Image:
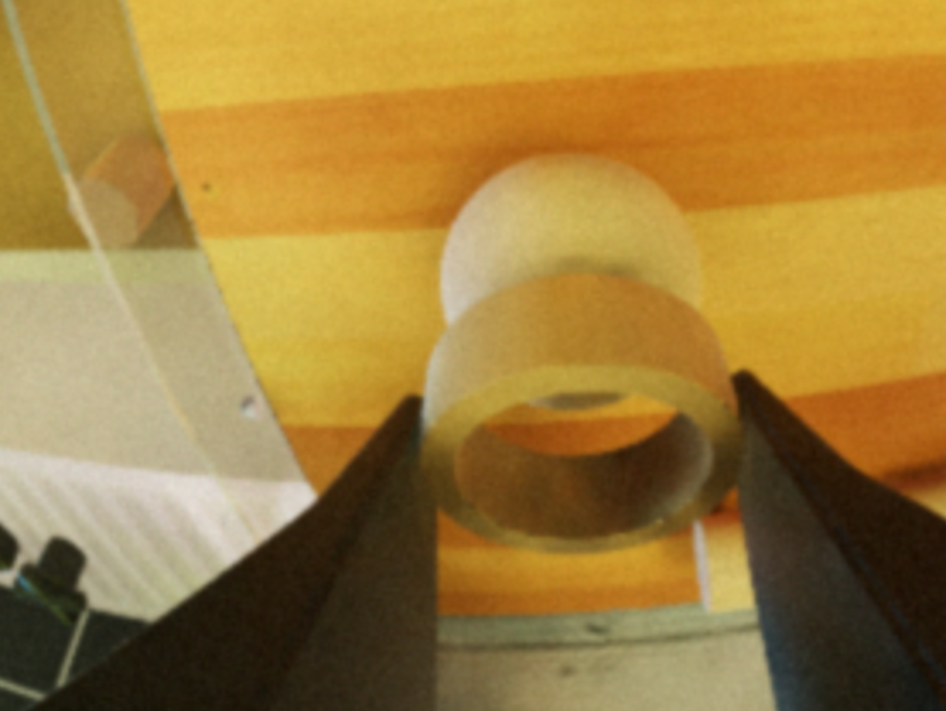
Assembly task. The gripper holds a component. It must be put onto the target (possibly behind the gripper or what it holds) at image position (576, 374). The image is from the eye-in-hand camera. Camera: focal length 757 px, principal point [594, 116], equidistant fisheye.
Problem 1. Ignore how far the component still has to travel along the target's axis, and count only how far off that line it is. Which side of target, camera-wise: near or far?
Far.
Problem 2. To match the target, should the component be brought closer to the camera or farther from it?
Closer
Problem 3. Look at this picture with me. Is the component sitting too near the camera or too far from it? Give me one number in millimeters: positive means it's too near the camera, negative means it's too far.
-2 mm
